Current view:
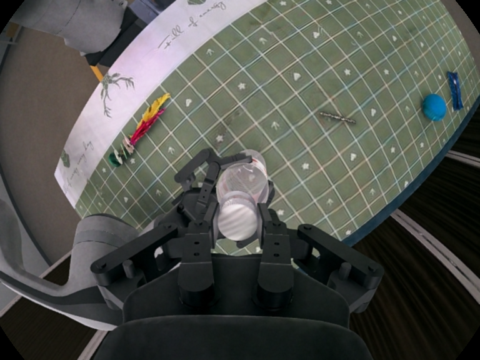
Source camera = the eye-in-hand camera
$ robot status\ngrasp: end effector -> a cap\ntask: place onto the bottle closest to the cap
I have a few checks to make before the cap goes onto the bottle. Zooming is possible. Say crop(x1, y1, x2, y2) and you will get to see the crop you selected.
crop(210, 150, 310, 250)
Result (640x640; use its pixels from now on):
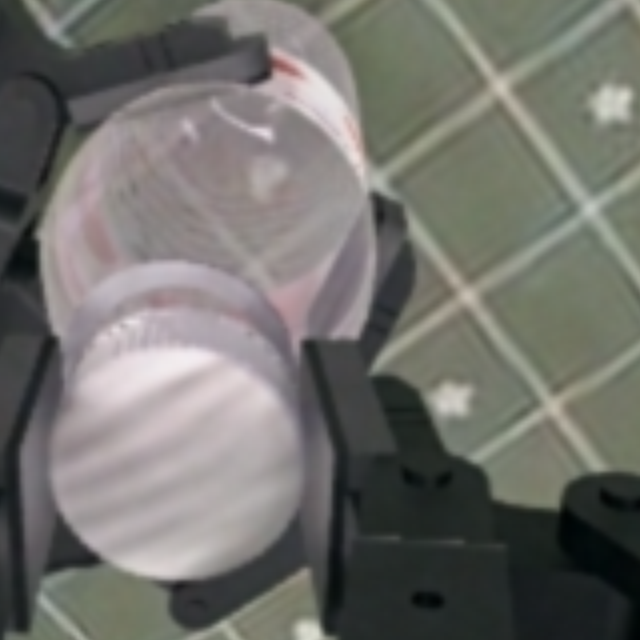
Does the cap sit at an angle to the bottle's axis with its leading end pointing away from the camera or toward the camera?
away
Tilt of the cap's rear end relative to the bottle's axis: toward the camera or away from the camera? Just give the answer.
toward
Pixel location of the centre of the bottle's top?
(177, 372)
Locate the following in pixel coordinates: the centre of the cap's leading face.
(179, 420)
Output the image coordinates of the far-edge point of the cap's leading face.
(153, 525)
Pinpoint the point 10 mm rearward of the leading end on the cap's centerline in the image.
(178, 450)
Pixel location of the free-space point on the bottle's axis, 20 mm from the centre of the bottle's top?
(160, 436)
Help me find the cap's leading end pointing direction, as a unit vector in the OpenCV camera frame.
[0.01, -0.19, 0.98]
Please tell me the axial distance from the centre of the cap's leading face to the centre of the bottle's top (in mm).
14.9
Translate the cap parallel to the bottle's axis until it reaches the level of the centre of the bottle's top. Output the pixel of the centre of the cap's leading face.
(191, 374)
